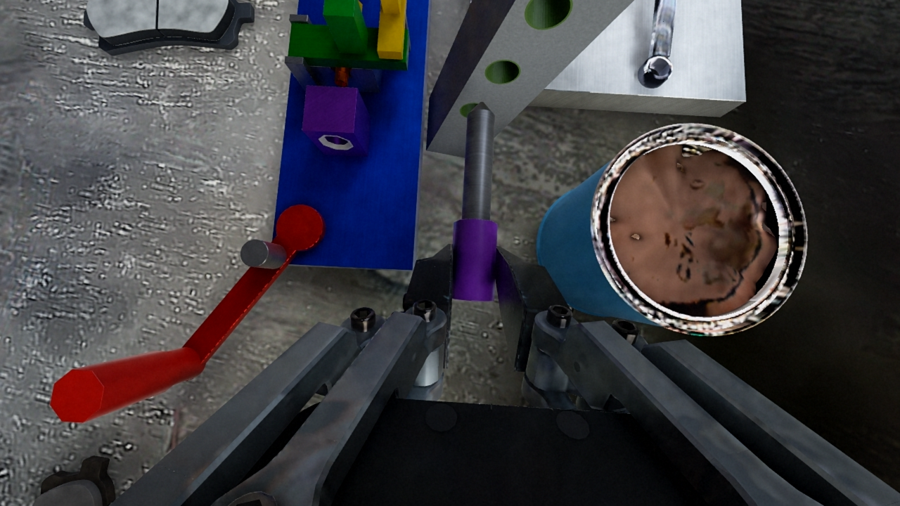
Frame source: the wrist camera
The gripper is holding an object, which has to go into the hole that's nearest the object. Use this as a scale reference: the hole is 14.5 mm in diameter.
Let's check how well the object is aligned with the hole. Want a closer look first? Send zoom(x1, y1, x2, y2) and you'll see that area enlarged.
zoom(390, 30, 590, 230)
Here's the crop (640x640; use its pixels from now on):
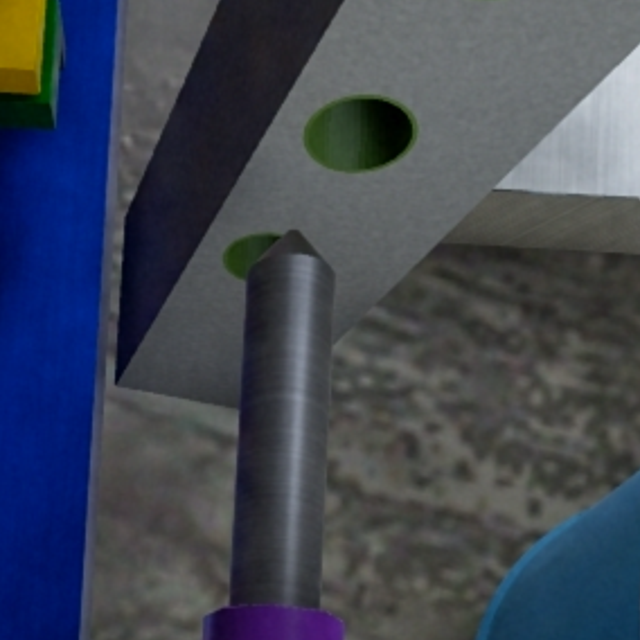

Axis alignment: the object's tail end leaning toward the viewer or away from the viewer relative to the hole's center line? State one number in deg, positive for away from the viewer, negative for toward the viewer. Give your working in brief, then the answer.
If it were straight, the object would be seen about 58° from end-on
It's seen about 59° from end-on
Its tail end leans 59 - 58 = 1° away from the viewer, so its leading end points toward the viewer
Answer: 1

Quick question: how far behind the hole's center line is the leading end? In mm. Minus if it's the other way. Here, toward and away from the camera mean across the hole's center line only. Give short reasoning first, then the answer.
Leading end at [293, 233], hole at [360, 135]
Gap along the axis ≈ 17.1 mm
Pushed straight in, it lands at [298, 116]
Its miss has a component of 21.4 px toward the viewer
Scale that way ≈ 5.03 px/mm
Offset = 21.4 / 5.03 = 4.3 mm
Answer: -4.3

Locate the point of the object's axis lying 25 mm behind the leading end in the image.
[284, 411]

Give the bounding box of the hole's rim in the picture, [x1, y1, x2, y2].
[308, 98, 412, 169]

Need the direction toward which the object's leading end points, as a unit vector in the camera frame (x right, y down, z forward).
[0.06, -0.99, 0.09]

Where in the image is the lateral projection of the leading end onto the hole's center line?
[355, 250]
